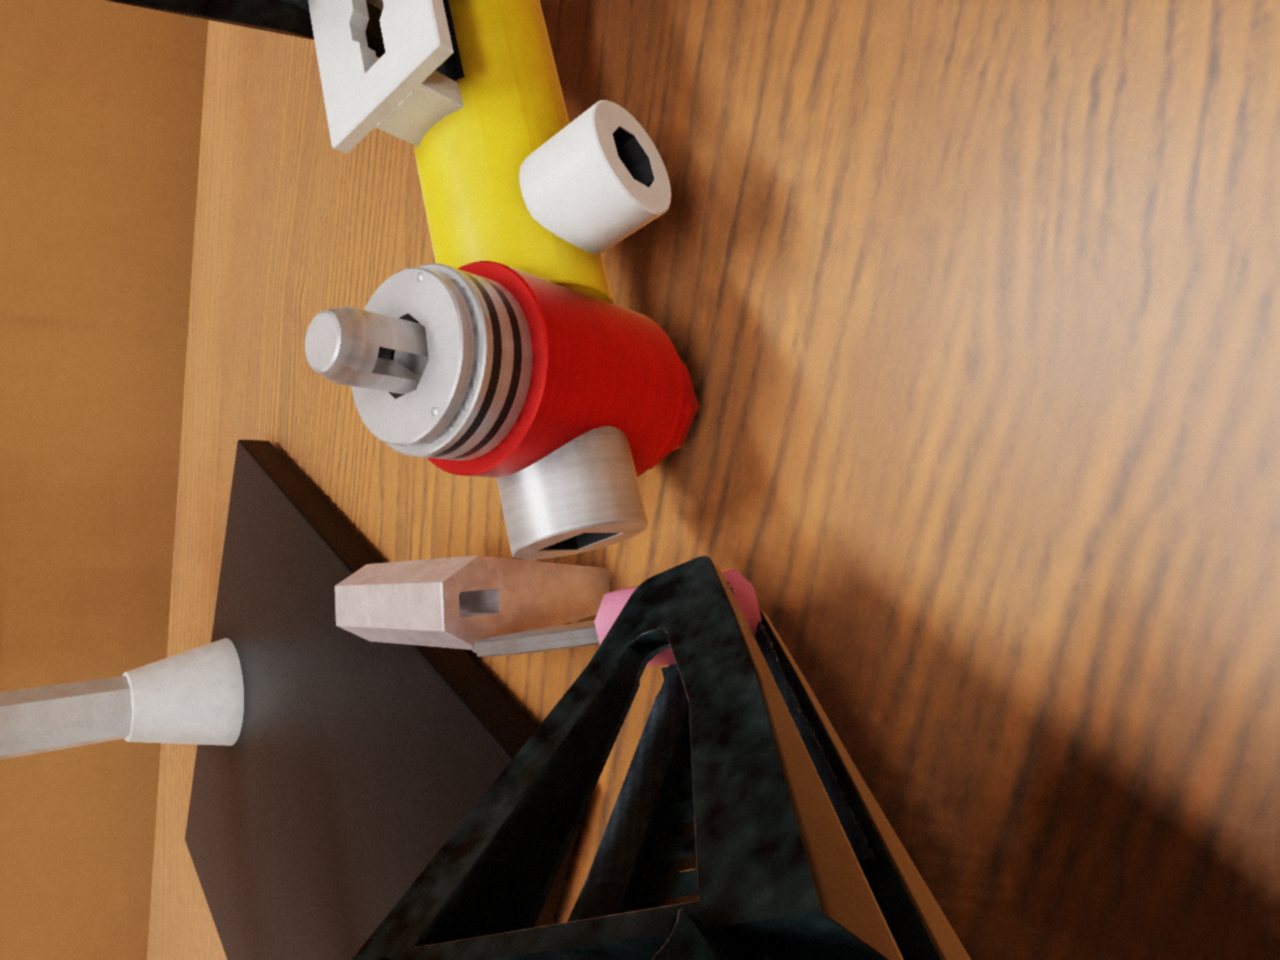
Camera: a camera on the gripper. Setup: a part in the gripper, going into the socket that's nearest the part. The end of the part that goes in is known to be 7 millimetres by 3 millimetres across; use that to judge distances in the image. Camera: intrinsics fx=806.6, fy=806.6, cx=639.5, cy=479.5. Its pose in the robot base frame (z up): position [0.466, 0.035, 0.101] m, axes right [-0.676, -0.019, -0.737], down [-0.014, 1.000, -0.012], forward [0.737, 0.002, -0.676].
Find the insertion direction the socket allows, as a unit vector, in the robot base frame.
[0.99, 0.12, 0.00]

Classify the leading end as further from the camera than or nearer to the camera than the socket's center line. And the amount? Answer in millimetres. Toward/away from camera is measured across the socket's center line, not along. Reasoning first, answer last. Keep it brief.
Leading end at (473, 648), socket at (479, 602)
Gap along the axis ≈ 0.2 mm
Pushed straight in, it lands at (472, 648)
Its miss has a component of 3.2 px nearer to the camera
Scale that way ≈ 4.56 px/mm
Offset = 3.2 / 4.56 = 0.7 mm
Answer: nearer, 0.7 mm

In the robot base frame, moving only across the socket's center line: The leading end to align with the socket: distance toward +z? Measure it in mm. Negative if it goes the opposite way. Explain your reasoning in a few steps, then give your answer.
Move toward the bottom of the picture ≈ -8.7 mm, along [-0.12, 0.98, 0.14]
Move further from the camera ≈ 0.7 mm, along [-0.02, 0.14, -0.99]
z: -8.7 × 0.14 + 0.7 × -0.99 = -1.9 mm
Answer: -1.9

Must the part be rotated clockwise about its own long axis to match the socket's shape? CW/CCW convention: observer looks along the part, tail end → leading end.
yes

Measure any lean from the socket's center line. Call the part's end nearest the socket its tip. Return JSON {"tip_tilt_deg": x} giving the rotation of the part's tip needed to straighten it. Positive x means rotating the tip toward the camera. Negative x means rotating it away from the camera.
{"tip_tilt_deg": -6}

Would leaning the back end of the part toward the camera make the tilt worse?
No

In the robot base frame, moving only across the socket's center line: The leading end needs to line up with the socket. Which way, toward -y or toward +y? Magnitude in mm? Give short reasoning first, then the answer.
Move toward the bottom of the picture ≈ -8.7 mm, along [-0.12, 0.98, 0.14]
Move further from the camera ≈ 0.7 mm, along [-0.02, 0.14, -0.99]
y: -8.7 × 0.98 + 0.7 × 0.14 = -8.4 mm
Answer: -y, 8.4 mm

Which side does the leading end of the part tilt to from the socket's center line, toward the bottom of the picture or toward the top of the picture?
down

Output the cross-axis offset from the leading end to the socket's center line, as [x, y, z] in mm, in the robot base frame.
[1.1, -8.4, -1.9]

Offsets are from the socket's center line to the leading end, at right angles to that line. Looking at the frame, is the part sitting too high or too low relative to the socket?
Too low

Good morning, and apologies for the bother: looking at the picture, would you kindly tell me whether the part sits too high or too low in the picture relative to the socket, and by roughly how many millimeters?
Too low, by 8.7 mm

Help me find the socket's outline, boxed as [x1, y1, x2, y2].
[458, 588, 499, 617]

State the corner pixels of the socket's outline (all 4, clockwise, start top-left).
(458, 592), (498, 588), (499, 613), (459, 617)

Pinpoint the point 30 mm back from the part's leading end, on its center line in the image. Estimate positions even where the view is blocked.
(584, 633)

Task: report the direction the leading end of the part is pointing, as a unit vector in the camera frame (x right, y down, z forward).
[-0.75, 0.22, 0.63]

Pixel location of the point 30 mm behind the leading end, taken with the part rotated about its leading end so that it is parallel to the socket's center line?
(569, 656)
